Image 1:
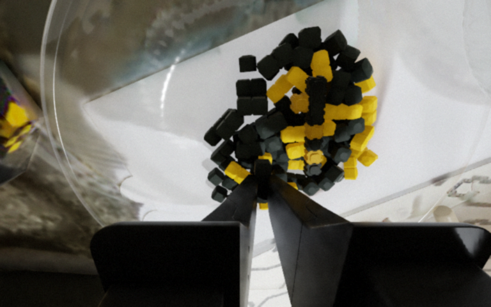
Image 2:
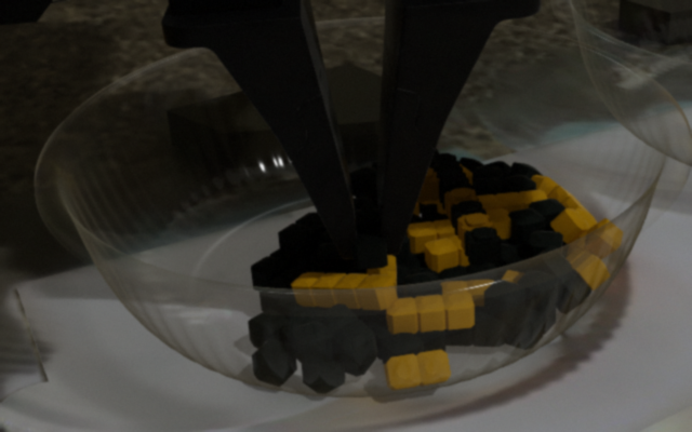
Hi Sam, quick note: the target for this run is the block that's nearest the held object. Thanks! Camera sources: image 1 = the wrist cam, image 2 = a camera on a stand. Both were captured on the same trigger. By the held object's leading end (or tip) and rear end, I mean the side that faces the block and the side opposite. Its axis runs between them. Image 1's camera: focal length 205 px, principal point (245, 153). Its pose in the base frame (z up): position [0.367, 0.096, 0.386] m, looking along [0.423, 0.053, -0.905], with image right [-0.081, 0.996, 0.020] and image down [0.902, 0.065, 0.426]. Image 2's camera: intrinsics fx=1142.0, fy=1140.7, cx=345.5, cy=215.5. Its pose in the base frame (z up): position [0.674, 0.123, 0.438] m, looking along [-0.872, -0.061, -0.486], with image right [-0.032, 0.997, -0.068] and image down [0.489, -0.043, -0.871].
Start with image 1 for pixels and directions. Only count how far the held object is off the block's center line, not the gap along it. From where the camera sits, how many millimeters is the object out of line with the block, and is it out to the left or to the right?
3.0 mm, to the left

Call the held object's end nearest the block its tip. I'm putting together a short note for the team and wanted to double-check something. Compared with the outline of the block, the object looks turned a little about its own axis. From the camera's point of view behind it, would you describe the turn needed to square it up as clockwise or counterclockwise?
Clockwise

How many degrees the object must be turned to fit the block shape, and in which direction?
3° clockwise

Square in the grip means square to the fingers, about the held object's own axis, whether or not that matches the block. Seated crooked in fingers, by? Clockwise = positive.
+2°

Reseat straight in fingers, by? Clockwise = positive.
-2°

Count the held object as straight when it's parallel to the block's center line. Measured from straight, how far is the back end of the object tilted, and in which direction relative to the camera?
7°, toward the camera

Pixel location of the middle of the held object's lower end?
(261, 178)

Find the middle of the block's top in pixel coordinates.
(264, 168)

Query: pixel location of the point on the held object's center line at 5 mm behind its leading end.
(262, 182)

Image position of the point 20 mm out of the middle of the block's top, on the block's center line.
(268, 188)

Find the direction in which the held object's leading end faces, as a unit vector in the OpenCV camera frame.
[-0.01, -0.31, 0.95]

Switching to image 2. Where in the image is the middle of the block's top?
(380, 266)

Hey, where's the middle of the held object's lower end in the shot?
(370, 249)

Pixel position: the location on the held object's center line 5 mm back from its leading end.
(368, 231)

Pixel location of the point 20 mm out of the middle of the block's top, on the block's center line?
(376, 198)

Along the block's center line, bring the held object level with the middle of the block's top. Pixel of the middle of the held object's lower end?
(371, 273)

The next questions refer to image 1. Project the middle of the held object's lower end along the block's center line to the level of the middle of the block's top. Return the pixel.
(260, 172)
